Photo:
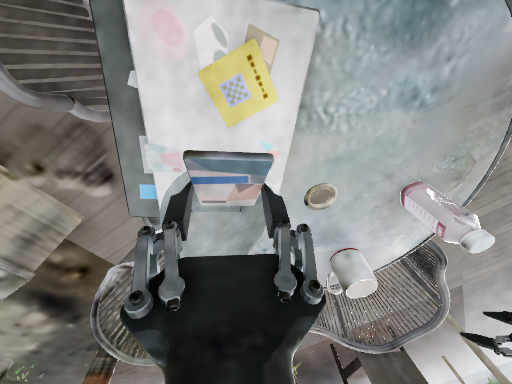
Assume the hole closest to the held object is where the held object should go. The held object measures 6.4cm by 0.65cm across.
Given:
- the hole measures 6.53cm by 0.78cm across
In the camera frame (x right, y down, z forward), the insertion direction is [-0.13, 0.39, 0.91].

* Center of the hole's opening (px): x=215, y=208
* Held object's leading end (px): x=227, y=203
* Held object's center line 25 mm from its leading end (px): x=228, y=196
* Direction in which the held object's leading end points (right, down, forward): [-0.15, 0.36, 0.92]
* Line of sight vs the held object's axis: 18°
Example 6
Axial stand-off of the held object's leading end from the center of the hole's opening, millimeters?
Can't tell exactly at this size: probably 15 to 42 mm. A closer look would help.
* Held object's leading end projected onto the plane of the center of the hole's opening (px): x=227, y=209
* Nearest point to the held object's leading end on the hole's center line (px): x=214, y=202
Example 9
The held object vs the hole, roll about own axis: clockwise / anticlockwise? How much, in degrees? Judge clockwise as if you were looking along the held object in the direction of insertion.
1° anticlockwise
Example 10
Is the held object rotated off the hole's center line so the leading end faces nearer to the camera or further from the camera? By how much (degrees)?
2° further
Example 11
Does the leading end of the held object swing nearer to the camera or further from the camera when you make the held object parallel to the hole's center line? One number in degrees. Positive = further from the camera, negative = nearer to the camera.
-2
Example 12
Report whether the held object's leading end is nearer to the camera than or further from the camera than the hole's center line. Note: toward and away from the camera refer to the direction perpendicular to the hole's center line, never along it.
Nearer
